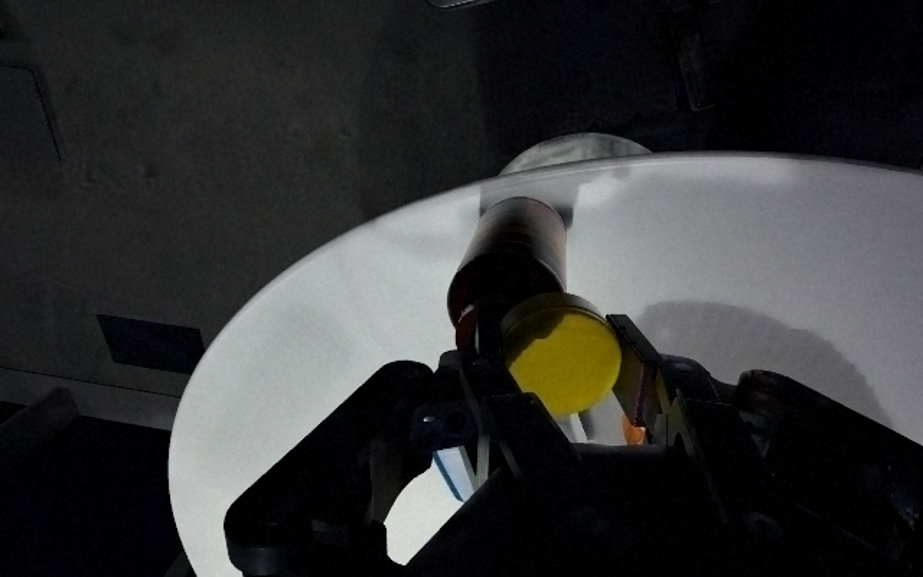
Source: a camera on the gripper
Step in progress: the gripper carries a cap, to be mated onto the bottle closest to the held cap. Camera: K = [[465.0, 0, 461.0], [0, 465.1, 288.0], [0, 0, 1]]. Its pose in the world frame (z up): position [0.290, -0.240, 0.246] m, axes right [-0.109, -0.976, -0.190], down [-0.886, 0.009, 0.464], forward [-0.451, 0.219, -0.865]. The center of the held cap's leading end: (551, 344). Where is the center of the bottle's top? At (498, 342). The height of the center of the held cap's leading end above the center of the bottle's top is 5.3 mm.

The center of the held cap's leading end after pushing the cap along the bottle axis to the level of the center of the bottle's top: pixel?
(552, 335)
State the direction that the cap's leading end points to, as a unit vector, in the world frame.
[-0.04, 0.19, -0.98]
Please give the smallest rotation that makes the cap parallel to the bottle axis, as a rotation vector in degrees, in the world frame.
[-11, -3, 0]
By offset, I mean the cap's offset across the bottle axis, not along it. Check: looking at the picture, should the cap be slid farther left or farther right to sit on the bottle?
Farther left
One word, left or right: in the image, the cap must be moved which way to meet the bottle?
left
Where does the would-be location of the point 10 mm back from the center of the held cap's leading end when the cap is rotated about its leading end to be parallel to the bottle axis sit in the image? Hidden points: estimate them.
(551, 361)
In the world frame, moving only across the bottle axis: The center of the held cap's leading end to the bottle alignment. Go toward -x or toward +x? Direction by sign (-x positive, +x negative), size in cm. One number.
0.32
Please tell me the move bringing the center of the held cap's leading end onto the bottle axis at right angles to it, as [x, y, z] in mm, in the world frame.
[-3.2, 19.5, 0.0]
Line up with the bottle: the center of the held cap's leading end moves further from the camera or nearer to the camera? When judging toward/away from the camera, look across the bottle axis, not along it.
further
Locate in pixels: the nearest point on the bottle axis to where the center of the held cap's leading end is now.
(496, 350)
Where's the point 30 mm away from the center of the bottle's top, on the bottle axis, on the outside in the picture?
(486, 396)
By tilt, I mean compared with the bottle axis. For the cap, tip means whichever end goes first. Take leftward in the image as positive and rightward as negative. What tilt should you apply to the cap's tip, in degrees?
-11°
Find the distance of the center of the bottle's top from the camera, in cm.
17.3 cm
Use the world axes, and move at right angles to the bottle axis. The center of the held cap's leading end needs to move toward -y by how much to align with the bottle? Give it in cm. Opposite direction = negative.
-1.95
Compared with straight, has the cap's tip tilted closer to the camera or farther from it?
Farther from the camera.
